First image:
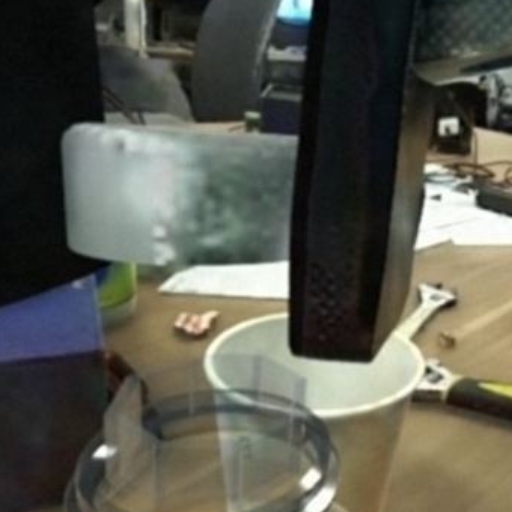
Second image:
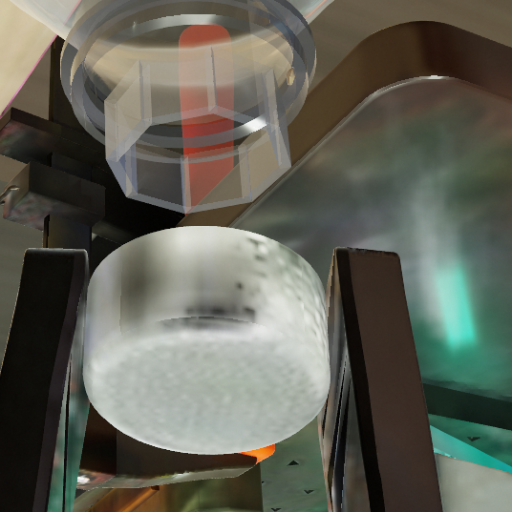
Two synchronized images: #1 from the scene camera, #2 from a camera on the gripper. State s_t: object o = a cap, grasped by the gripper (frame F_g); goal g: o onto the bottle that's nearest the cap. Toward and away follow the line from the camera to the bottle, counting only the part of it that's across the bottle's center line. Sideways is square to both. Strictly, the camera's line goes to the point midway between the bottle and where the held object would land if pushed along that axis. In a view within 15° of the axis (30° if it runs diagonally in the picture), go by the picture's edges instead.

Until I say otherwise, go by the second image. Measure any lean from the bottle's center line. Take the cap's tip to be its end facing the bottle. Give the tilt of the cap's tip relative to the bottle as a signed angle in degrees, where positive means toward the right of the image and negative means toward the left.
+4°

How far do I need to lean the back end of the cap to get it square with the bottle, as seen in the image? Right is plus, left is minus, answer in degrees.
4°

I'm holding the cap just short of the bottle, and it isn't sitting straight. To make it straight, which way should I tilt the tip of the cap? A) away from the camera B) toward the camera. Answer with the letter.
B

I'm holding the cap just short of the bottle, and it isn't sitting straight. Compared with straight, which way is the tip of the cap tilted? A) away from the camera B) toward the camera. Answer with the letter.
A
